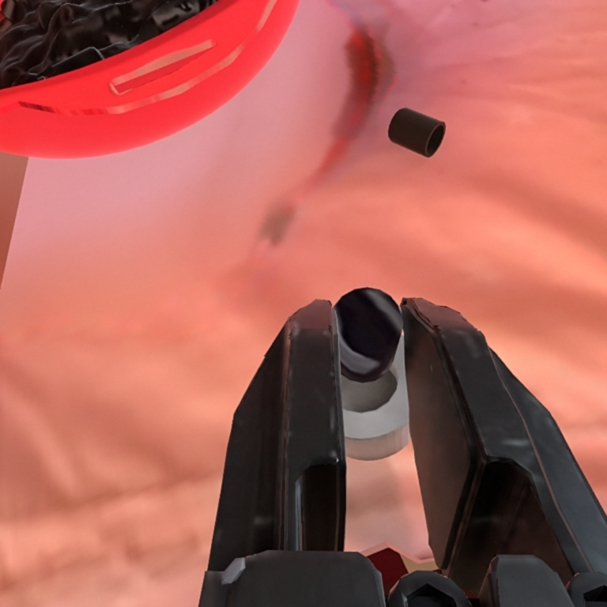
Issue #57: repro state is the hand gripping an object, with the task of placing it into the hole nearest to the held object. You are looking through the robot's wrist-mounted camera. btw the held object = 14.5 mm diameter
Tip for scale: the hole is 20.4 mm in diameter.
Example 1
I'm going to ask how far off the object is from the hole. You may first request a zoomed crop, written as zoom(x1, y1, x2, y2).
zoom(250, 290, 460, 500)
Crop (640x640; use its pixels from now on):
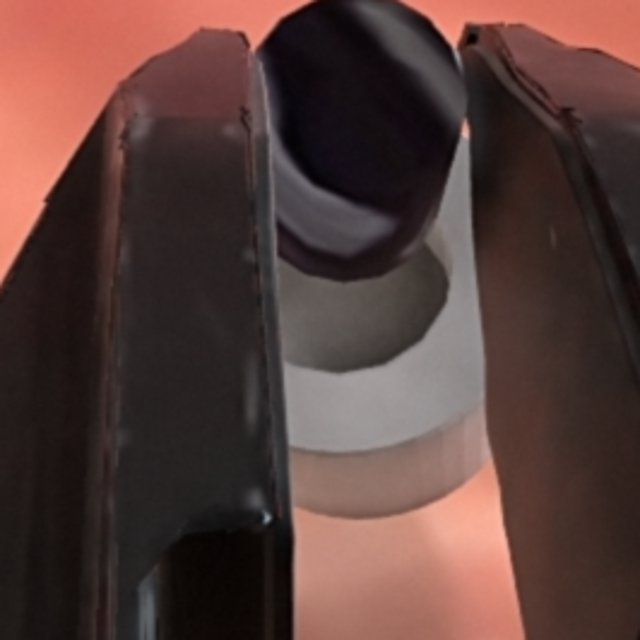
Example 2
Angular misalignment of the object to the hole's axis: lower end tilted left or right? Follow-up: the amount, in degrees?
7° left
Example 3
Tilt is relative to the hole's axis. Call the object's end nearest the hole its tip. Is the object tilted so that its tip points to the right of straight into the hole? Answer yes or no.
no
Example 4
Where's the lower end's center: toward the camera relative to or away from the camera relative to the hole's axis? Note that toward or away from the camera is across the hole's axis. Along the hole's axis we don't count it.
toward
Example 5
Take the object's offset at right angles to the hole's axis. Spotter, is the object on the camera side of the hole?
Yes
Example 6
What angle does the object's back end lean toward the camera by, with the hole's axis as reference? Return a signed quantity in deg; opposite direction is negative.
1
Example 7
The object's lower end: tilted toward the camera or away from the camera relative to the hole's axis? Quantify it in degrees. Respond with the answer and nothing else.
1° away
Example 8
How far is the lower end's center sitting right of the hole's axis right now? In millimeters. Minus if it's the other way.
1.5
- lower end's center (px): (342, 191)
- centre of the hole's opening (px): (337, 262)
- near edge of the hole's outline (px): (358, 372)
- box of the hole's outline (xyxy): [223, 158, 453, 374]
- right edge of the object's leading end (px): (437, 178)
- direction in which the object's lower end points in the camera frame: [0.05, 0.49, 0.87]
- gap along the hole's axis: 22.5 mm
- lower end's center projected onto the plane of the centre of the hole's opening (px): (360, 293)
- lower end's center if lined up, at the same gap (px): (315, 156)
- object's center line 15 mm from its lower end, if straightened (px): (326, 101)
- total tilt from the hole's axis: 7°
